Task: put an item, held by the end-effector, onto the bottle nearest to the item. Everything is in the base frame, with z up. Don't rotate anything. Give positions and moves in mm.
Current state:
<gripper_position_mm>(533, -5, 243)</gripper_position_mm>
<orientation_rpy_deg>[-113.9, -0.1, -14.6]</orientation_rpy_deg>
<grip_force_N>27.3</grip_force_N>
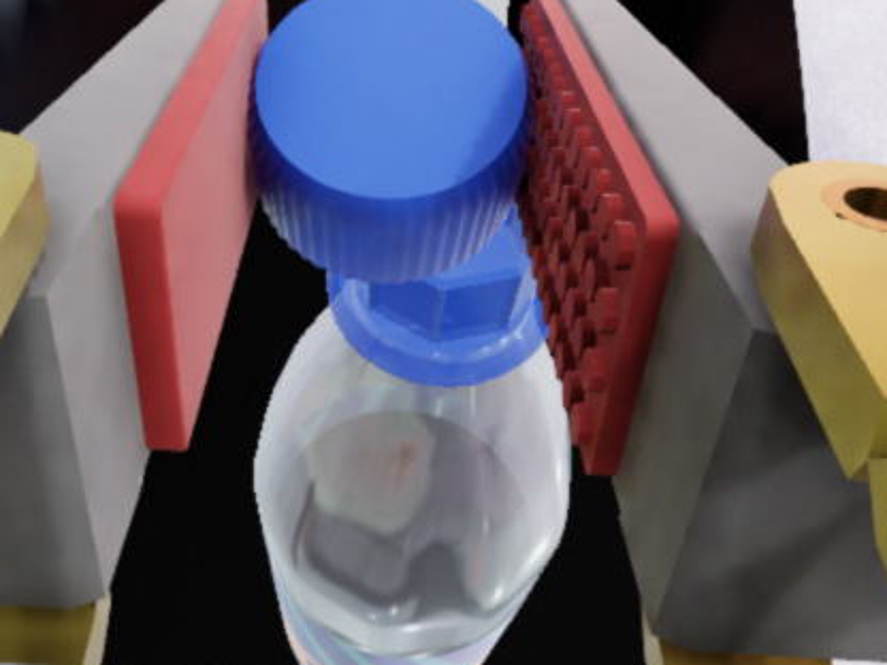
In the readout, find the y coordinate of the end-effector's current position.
-5 mm
